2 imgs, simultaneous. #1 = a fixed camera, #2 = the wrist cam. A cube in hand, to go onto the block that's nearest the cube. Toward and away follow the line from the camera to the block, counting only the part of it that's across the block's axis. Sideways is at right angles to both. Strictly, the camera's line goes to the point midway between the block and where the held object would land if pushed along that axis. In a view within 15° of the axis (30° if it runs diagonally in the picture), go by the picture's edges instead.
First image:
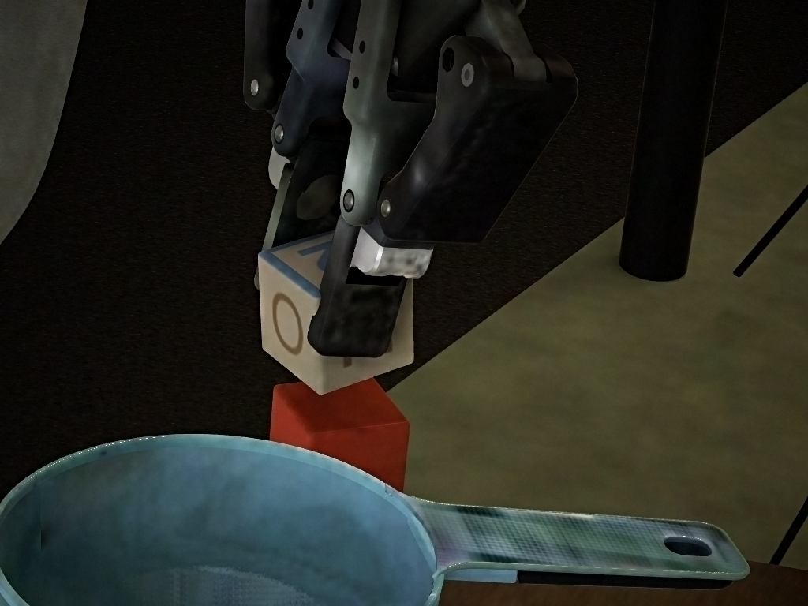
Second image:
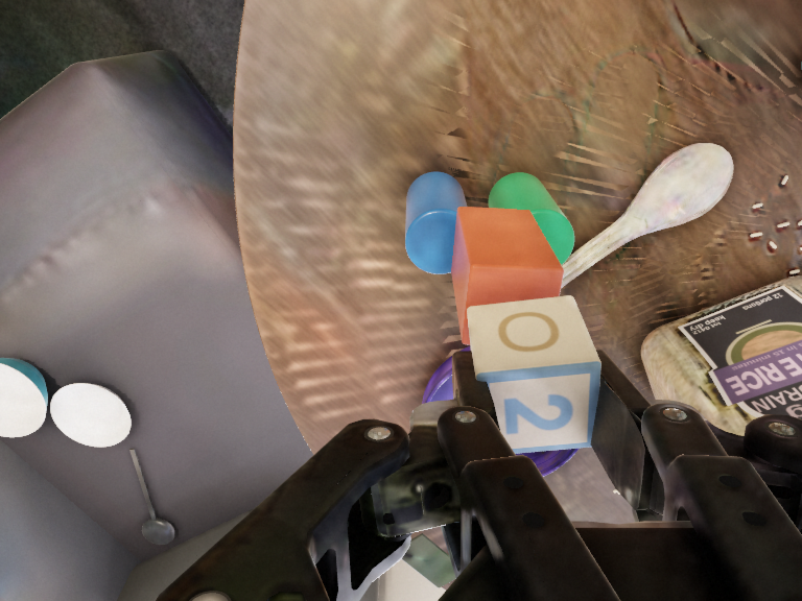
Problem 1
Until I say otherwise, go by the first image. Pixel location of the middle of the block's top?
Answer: (341, 402)
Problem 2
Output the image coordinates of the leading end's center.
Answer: (337, 357)
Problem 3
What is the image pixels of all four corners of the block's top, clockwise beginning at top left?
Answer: (272, 383), (371, 372), (412, 422), (310, 434)
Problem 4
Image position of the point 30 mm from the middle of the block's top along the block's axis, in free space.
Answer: (350, 304)
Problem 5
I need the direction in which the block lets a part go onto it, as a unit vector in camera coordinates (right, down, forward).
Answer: [-0.09, 0.89, 0.44]
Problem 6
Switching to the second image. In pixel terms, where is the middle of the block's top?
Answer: (511, 309)
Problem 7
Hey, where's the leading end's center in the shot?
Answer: (520, 340)
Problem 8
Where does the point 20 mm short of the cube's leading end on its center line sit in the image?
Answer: (532, 385)
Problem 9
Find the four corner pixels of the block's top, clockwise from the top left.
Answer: (470, 264), (566, 269), (550, 350), (461, 346)
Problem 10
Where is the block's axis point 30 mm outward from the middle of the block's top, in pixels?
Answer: (528, 360)
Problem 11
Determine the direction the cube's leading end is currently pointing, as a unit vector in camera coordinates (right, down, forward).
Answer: [0.02, -0.56, 0.83]
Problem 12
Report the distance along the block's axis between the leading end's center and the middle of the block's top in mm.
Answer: 14.9 mm
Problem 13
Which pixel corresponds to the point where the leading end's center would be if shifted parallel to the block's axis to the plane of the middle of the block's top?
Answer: (513, 316)
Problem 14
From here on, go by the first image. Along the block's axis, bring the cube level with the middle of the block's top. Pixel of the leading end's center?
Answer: (333, 405)
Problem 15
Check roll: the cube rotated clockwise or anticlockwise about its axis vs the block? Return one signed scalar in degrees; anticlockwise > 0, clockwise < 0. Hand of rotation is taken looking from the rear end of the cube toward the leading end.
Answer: 11.0
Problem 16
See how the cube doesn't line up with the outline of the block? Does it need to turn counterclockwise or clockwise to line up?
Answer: clockwise
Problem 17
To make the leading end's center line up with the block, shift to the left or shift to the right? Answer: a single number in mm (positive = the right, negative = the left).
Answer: 2.2
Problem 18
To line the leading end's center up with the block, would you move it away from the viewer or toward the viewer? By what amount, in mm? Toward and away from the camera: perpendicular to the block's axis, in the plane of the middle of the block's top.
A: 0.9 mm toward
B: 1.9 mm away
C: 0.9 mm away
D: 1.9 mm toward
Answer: B
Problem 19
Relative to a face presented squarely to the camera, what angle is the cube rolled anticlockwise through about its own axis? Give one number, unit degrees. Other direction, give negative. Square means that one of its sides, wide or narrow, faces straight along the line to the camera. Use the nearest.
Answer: 31.3
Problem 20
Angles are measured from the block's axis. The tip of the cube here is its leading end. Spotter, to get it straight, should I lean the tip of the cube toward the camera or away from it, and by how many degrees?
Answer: Toward the camera, 3.1°
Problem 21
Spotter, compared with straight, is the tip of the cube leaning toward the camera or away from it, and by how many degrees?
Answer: Away from the camera, 3.1°
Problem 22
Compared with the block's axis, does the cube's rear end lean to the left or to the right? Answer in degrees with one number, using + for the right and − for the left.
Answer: -5.9
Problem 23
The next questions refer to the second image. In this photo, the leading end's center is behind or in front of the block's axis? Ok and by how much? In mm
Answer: 2.9 mm behind
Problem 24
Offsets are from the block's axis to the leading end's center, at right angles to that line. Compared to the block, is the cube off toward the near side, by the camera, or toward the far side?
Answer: Toward the far side, 2.9 mm.
